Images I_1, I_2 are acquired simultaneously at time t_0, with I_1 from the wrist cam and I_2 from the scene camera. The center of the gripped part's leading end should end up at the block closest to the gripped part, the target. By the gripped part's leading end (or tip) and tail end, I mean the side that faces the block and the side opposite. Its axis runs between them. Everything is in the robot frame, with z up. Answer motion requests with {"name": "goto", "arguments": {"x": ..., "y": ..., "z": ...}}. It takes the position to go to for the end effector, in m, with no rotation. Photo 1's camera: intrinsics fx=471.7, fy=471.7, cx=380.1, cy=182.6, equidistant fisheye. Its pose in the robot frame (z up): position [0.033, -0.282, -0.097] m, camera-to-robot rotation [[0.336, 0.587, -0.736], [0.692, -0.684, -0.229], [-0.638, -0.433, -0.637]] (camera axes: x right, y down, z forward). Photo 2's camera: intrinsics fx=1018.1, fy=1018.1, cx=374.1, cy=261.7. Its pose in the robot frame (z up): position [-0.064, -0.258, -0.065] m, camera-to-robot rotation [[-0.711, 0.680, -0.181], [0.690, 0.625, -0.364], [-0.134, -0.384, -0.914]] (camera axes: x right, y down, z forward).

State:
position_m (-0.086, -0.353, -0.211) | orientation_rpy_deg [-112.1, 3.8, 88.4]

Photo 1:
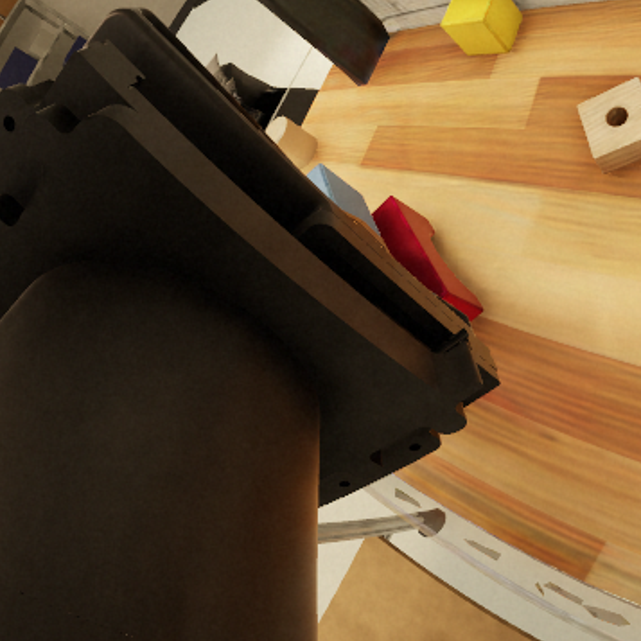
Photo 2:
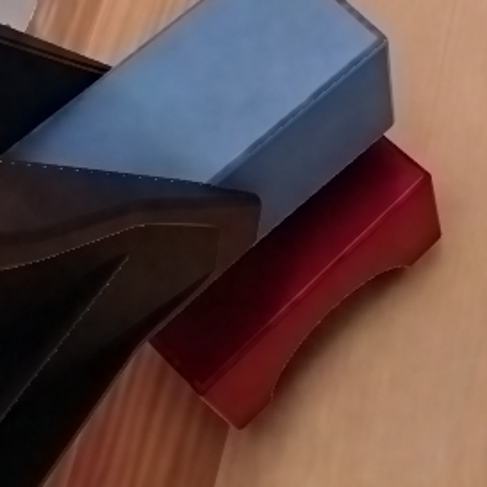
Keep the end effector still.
{"name": "goto", "arguments": {"x": -0.086, "y": -0.353, "z": -0.211}}
